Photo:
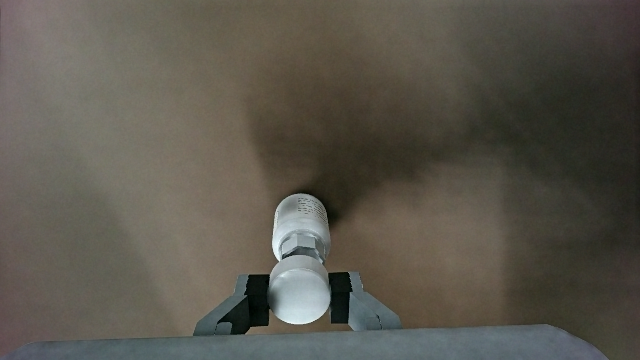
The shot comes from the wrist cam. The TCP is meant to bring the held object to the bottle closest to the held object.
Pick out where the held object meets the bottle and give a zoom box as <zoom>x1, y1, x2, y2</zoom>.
<zoom>250, 210, 350, 310</zoom>
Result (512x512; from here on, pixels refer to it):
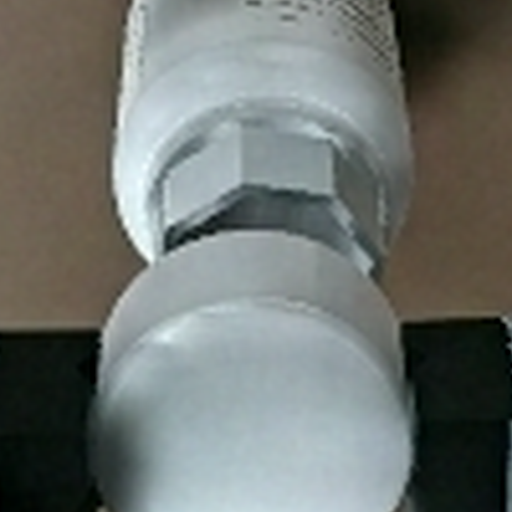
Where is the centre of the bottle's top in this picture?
[268, 282]
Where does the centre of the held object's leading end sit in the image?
[252, 365]
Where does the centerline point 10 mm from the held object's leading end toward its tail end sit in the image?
[252, 425]
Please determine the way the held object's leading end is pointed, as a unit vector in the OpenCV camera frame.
[-0.05, -0.29, 0.96]
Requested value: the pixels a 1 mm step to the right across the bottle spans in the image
9.9
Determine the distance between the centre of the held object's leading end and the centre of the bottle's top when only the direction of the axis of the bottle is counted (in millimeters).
10.3 mm
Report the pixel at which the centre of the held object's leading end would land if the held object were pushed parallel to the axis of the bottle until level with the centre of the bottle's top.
[251, 299]
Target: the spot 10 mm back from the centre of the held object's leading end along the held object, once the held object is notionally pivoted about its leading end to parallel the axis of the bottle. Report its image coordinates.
[253, 436]
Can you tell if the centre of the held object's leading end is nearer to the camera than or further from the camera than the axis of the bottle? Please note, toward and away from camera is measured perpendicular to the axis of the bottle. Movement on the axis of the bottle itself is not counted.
further
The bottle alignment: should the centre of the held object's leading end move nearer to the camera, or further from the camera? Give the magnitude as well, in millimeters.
nearer, 2.0 mm
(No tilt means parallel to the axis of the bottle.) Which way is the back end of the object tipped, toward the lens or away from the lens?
Toward the lens
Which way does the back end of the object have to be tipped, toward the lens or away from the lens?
Away from the lens
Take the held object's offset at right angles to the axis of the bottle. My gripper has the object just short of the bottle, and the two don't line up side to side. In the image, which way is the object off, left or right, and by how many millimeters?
Left, 1.8 mm
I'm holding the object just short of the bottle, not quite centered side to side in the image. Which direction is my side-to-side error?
Leftward.
